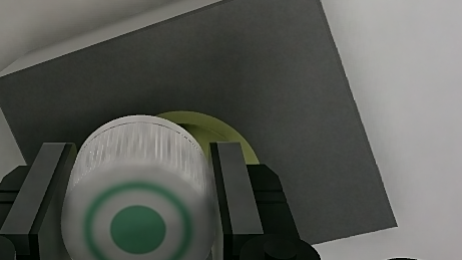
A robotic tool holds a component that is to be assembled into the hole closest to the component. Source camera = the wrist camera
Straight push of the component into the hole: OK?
No. Tilt the component's tail end 10° left, pivoting on its leading end. Move the component 11 mm right and 10 mm away from the camera. Then guide it straight in.

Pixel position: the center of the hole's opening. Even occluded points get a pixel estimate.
[186, 181]

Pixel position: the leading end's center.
[141, 176]

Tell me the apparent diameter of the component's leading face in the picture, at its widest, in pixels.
135

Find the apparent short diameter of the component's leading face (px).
120

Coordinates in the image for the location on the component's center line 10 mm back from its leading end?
[139, 202]

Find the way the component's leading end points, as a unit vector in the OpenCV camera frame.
[0.02, -0.29, 0.96]

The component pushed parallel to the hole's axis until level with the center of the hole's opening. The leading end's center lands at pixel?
[159, 135]

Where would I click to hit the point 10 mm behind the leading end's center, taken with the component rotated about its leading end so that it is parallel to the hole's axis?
[130, 200]

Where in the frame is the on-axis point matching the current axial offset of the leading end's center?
[172, 229]
